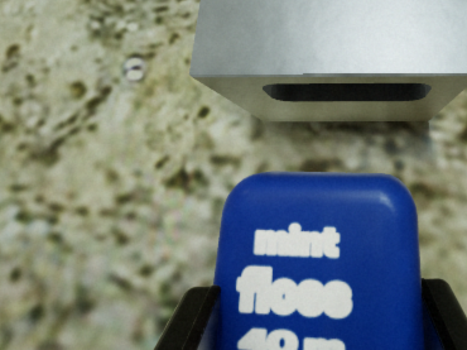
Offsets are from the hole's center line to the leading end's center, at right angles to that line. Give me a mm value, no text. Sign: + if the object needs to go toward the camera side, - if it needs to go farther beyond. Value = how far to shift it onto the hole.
-18
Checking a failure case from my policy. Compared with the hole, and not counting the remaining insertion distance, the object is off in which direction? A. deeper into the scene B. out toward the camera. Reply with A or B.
B
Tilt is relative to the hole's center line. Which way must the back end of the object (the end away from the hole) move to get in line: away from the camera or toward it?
Toward it
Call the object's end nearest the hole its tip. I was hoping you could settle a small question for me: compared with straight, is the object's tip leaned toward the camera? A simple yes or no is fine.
Yes
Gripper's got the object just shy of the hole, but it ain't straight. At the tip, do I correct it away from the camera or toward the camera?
Away
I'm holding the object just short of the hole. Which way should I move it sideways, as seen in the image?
Right.
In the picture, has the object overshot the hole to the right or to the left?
It has overshot to the left.
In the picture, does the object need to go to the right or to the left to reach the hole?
It needs to go to the right.
